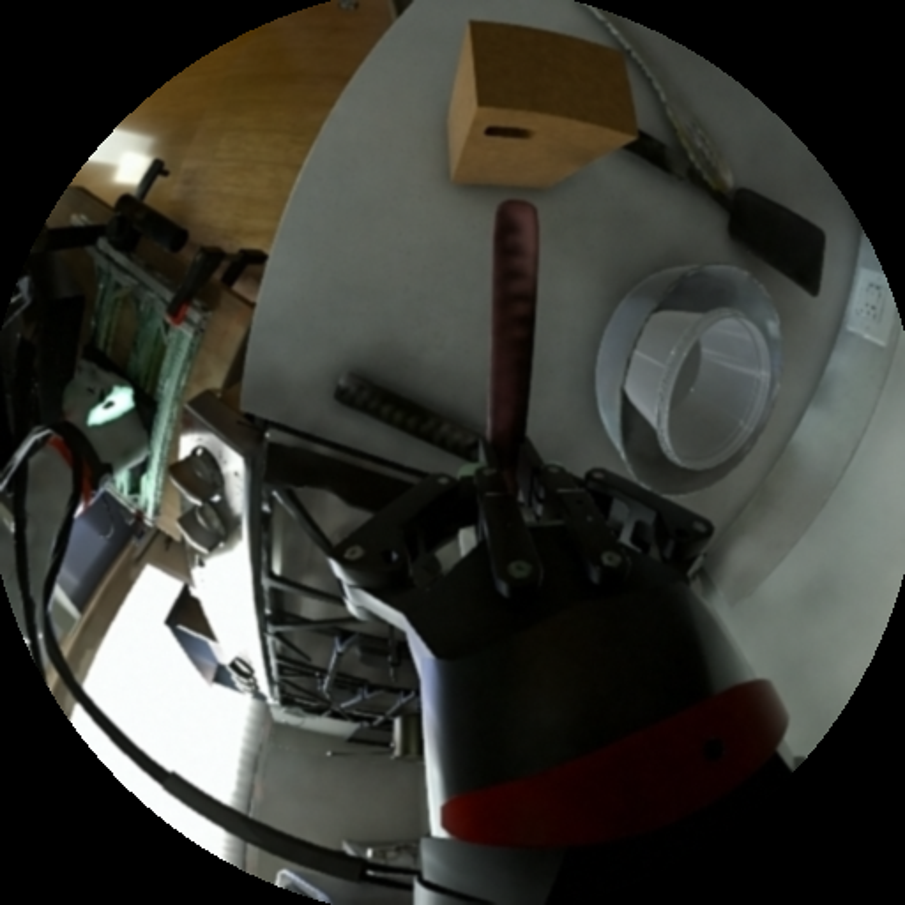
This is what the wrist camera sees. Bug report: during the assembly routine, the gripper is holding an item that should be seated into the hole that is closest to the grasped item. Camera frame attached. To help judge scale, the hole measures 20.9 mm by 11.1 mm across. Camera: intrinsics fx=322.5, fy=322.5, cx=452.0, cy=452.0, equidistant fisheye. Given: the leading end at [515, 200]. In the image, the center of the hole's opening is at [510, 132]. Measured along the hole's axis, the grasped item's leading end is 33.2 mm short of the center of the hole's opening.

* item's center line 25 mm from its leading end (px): [515, 257]
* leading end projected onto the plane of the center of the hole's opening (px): [511, 132]
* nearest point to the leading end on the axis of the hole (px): [514, 200]
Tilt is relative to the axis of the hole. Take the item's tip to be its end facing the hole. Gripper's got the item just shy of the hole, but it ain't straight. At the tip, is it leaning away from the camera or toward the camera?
Toward
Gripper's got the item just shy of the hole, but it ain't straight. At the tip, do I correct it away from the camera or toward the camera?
Away
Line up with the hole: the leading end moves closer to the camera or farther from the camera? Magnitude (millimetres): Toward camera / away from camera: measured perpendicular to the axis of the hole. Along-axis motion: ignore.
0 mm
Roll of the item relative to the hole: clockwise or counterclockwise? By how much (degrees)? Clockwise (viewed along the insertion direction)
2° counterclockwise
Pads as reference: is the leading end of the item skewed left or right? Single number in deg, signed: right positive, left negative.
-1
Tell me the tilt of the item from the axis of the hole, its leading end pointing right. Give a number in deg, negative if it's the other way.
1
